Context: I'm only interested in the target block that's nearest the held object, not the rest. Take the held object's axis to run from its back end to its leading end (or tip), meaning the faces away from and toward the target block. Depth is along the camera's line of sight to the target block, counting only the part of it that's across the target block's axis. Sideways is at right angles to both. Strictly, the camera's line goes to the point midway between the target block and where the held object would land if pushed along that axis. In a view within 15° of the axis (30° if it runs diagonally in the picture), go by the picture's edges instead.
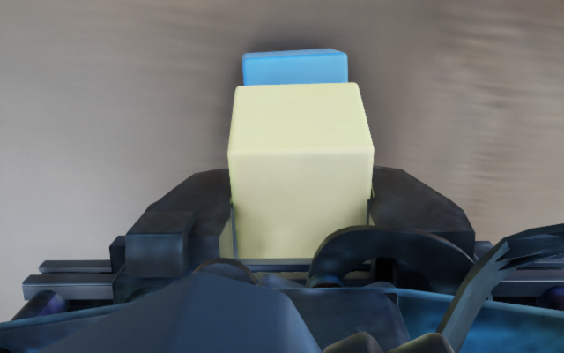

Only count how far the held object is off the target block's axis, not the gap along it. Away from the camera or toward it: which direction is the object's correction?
Toward the camera.

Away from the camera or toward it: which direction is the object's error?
Away from the camera.

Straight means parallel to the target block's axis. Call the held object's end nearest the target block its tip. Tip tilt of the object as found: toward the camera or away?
As found, the tip is tilted 19° toward the camera.

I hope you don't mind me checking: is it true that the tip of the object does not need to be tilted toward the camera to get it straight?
Yes

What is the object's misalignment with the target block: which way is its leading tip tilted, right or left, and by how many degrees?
Right, 10 degrees

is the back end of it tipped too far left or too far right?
left

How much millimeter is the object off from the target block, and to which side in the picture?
3.0 mm to the left

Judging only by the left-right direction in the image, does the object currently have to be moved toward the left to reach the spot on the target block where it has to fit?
No
